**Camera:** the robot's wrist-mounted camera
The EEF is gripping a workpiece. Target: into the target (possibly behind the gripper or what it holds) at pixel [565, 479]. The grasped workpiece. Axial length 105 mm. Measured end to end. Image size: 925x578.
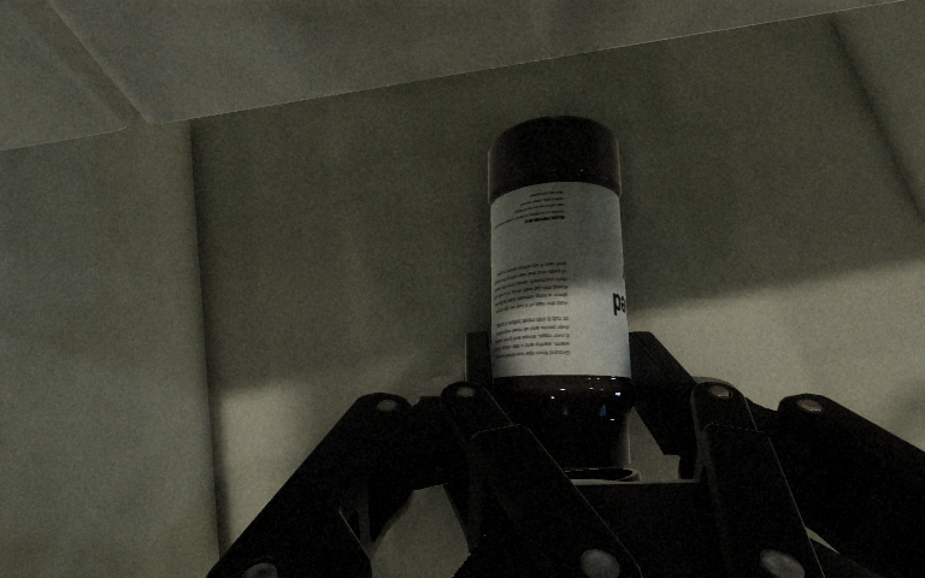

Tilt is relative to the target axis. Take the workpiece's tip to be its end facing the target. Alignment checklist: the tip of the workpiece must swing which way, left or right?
right
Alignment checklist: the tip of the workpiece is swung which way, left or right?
left
